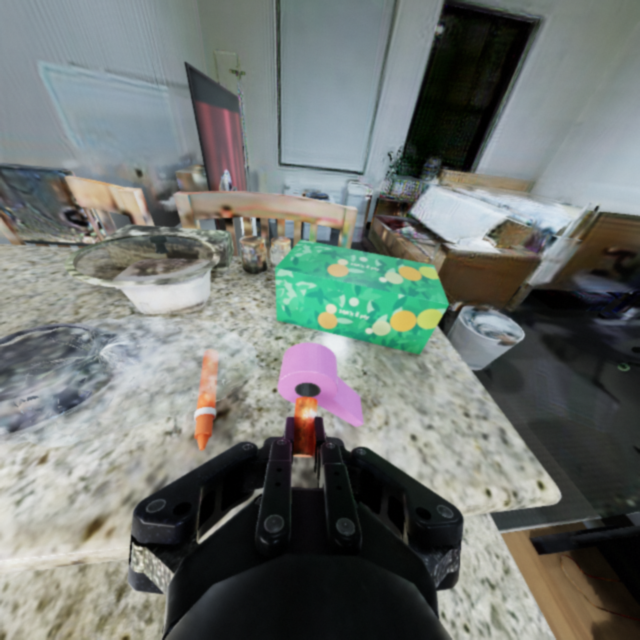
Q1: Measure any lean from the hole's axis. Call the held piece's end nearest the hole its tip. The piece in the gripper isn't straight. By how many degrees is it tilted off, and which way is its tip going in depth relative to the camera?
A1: 12°, tip toward the camera
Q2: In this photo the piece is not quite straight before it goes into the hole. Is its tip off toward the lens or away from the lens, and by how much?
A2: Toward the lens, 12°
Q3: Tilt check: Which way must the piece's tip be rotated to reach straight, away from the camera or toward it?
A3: The tip must be rotated 12° away from the camera.
